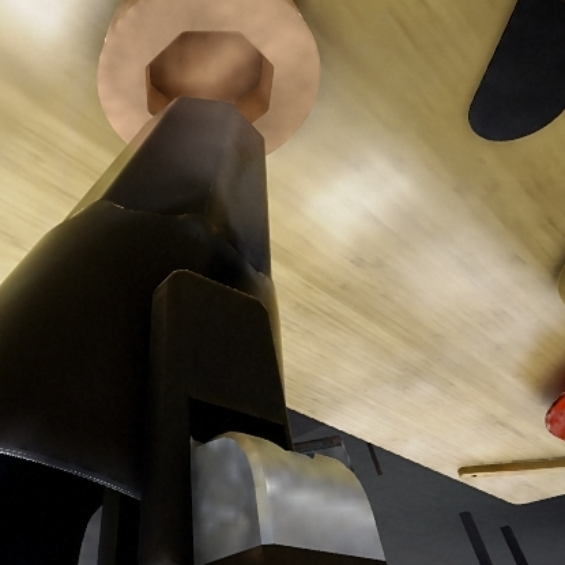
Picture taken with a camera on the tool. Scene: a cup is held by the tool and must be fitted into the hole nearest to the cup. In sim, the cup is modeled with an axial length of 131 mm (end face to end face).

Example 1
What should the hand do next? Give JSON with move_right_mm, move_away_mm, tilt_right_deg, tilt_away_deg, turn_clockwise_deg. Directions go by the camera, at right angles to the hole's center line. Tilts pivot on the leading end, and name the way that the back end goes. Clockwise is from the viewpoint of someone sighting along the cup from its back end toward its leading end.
{"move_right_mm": 5.0, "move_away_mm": -15.0, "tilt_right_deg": 13, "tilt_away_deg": 8, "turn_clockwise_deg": 0}
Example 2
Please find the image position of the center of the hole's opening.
x=209, y=89
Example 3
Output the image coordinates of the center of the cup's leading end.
x=203, y=150
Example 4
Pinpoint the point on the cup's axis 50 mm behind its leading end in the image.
x=175, y=232
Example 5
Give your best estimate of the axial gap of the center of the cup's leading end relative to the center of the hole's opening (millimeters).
23 mm
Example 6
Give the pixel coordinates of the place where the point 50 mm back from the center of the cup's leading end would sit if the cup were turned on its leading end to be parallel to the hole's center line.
x=210, y=246
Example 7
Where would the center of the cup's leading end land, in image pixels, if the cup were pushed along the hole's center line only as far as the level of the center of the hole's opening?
x=200, y=118
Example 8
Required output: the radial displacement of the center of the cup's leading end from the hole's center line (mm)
16 mm
